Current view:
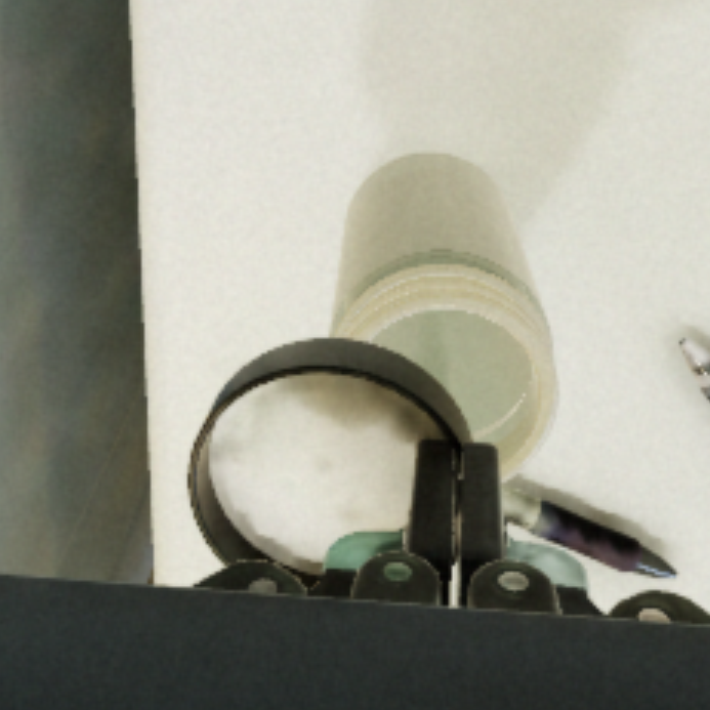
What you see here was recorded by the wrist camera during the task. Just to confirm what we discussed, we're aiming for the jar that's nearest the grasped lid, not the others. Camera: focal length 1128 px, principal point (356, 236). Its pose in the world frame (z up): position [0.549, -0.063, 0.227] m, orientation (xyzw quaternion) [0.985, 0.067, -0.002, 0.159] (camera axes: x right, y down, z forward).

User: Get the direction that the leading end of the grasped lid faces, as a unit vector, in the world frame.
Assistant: [0.08, 0.01, -1.00]

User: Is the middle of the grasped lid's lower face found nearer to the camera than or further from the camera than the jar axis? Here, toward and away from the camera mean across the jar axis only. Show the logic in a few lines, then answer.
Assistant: Leading end at (338, 459), jar at (444, 401)
Gap along the axis ≈ 7.6 mm
Pushed straight on, it lands at (340, 439)
Its miss has a component of 38.1 px further from the camera
Scale that way ≈ 4.66 px/mm
Offset = 38.1 / 4.66 = 8.2 mm
Answer: Further

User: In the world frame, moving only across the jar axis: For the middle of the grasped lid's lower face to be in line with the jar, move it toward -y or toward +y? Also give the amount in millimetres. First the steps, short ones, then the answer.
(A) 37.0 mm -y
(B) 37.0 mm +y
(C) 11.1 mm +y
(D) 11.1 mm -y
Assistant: Move to the right ≈ 20.2 mm, along [0.99, 0.15, 0.00]
Move further from the camera ≈ -8.2 mm, along [0.15, -0.99, 0.00]
y: 20.2 × 0.15 + -8.2 × -0.99 = 11.1 mm
Answer: C

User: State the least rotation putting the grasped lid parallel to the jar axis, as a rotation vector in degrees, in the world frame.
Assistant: [-1, 5, 0]

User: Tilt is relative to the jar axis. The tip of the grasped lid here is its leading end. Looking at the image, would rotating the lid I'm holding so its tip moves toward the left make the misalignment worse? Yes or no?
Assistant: No

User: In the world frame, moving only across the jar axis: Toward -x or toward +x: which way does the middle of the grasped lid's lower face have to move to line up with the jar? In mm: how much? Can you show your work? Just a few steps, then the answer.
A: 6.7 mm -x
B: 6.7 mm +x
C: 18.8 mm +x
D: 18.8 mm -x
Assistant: Move to the right ≈ 20.2 mm, along [0.99, 0.15, 0.00]
Move further from the camera ≈ -8.2 mm, along [0.15, -0.99, 0.00]
x: 20.2 × 0.99 + -8.2 × 0.15 = 18.8 mm
Answer: C

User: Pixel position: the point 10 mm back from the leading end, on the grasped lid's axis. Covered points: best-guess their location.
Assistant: (331, 487)

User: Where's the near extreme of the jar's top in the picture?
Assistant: (445, 293)

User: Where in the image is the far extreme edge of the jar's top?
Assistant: (443, 501)
